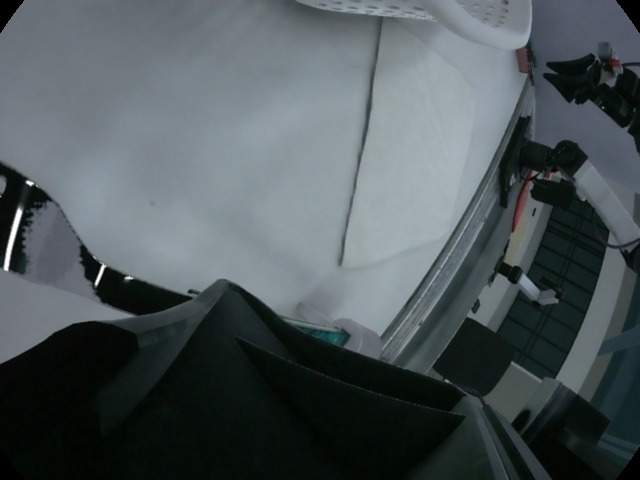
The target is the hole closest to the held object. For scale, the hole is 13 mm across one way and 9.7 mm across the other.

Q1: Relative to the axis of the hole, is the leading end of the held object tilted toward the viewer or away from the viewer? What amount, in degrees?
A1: 7° away

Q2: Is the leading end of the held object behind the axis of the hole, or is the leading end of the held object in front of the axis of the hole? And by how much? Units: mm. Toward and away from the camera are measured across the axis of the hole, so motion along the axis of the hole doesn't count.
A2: 2 mm in front

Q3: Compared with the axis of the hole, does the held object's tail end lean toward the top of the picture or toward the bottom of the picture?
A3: Down

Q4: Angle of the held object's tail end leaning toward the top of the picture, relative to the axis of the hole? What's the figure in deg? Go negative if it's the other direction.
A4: -5

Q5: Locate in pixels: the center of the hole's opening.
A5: [341, 339]

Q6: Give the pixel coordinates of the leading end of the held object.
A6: [338, 337]

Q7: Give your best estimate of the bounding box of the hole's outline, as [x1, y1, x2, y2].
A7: [330, 327, 351, 351]

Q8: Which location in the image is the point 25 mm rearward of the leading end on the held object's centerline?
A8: [321, 335]

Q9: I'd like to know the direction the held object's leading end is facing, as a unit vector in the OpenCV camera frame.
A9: [0.44, 0.37, 0.82]

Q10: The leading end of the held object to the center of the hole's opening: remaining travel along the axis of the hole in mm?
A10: 8 mm

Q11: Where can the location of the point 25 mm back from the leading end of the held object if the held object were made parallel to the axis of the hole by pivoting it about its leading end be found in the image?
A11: [318, 330]

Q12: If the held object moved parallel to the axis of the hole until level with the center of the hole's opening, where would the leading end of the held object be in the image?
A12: [343, 339]
